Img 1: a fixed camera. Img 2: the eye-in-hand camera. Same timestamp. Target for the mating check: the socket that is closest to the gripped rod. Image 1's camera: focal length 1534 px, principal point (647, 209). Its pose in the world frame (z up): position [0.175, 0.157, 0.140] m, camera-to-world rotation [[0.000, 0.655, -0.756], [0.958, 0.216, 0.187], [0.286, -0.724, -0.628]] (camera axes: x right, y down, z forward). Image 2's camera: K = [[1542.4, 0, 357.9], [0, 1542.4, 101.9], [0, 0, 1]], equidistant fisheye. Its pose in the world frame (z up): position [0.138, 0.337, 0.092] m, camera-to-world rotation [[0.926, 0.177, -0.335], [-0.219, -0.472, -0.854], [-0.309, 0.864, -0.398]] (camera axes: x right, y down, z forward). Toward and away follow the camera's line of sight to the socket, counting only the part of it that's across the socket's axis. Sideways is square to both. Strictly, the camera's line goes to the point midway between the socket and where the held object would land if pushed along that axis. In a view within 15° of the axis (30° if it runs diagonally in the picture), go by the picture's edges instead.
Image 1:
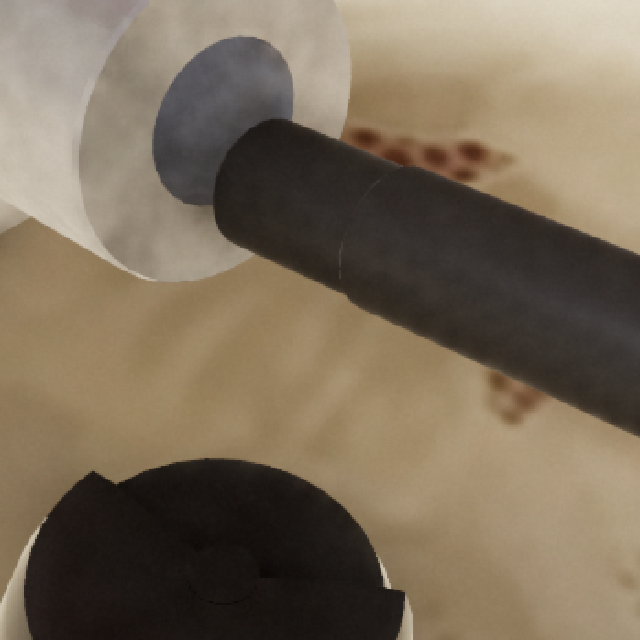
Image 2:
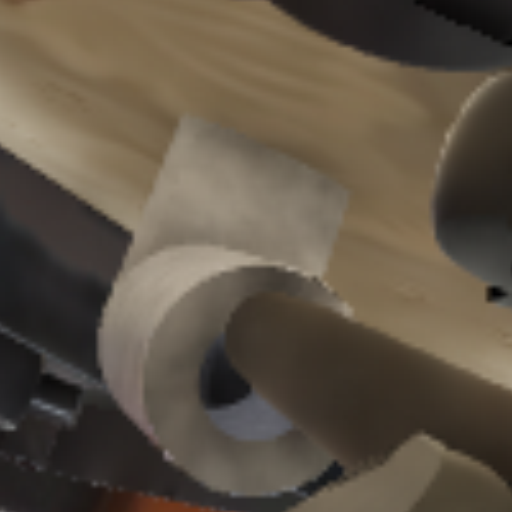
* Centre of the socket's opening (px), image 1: (226, 122)
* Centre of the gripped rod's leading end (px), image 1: (259, 180)
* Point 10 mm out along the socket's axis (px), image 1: (302, 159)
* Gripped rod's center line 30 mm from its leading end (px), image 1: (512, 289)
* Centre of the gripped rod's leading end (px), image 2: (269, 337)
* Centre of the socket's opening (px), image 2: (258, 381)
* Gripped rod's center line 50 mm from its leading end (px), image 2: (360, 395)
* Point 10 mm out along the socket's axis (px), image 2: (276, 392)
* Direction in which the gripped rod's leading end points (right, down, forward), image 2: [-0.24, 0.03, 0.97]
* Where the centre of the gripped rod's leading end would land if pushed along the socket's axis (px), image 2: (266, 335)
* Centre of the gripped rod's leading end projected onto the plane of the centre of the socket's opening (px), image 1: (243, 172)
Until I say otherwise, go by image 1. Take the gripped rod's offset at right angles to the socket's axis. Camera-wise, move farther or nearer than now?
Nearer
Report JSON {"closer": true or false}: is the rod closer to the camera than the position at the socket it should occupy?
{"closer": false}
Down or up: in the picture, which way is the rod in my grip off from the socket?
down
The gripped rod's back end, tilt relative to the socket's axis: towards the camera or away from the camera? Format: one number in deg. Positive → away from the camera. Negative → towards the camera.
1
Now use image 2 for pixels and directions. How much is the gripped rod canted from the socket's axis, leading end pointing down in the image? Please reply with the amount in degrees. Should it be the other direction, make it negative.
-2
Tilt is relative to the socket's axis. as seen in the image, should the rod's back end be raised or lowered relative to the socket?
it should be raised.
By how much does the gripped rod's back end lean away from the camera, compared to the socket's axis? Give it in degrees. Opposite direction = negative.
-3
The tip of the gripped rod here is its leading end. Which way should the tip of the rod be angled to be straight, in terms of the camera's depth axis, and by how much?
Toward the camera, 3°
